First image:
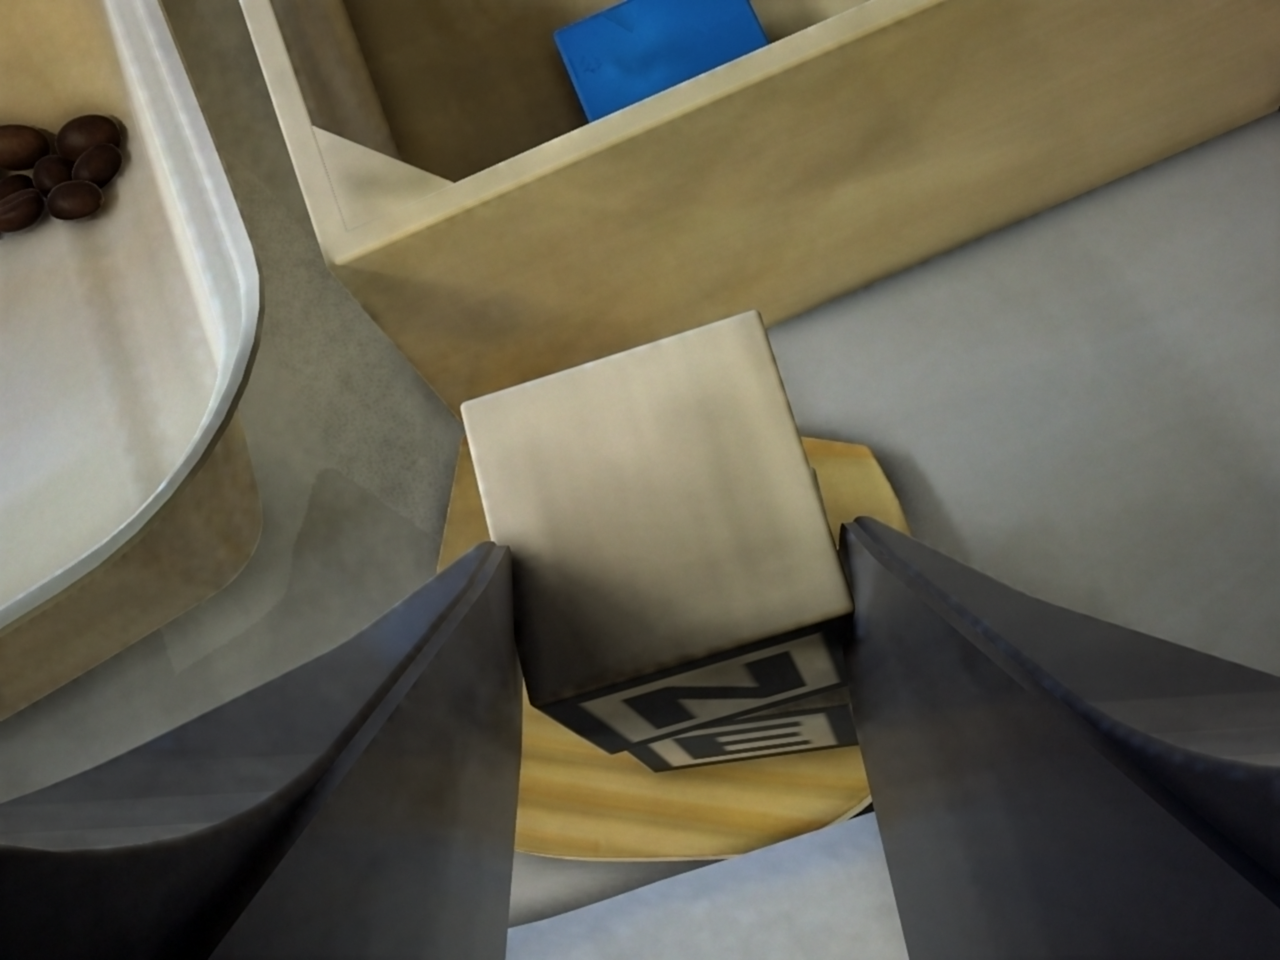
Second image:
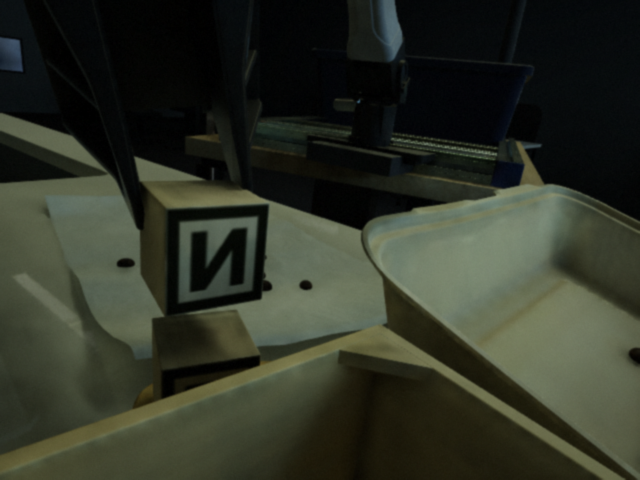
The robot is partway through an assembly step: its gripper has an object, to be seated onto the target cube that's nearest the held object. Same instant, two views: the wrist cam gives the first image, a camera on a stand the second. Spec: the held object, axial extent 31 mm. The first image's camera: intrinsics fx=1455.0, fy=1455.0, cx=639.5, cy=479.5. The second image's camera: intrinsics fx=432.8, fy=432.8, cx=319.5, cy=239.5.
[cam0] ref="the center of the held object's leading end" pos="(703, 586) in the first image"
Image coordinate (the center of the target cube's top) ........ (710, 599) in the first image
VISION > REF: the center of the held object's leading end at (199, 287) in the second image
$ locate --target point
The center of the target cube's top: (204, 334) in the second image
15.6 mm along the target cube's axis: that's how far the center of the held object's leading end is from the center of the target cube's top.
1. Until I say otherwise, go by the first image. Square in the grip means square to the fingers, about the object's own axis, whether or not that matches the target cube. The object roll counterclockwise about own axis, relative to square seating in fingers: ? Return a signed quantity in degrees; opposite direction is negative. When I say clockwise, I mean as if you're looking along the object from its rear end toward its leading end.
11

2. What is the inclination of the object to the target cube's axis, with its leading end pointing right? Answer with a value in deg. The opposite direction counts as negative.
0

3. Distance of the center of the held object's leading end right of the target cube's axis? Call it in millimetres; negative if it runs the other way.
1.6

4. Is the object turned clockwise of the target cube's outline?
No.

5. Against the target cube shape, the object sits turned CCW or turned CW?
CCW

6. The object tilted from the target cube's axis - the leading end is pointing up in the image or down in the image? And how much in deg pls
0 degrees

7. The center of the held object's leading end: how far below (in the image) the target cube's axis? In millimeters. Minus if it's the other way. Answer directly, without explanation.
2.5
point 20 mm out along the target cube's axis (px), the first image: (681, 553)
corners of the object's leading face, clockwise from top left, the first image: (544, 501), (793, 423), (875, 678), (608, 758)
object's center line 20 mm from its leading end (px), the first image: (671, 534)
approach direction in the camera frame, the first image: [0.20, 0.31, 0.93]
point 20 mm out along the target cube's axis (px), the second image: (206, 277)
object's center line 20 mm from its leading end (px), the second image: (200, 226)
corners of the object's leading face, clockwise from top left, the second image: (140, 275), (226, 264), (262, 300), (164, 318)
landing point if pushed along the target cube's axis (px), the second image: (198, 330)
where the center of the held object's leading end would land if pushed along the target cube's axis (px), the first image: (723, 619)
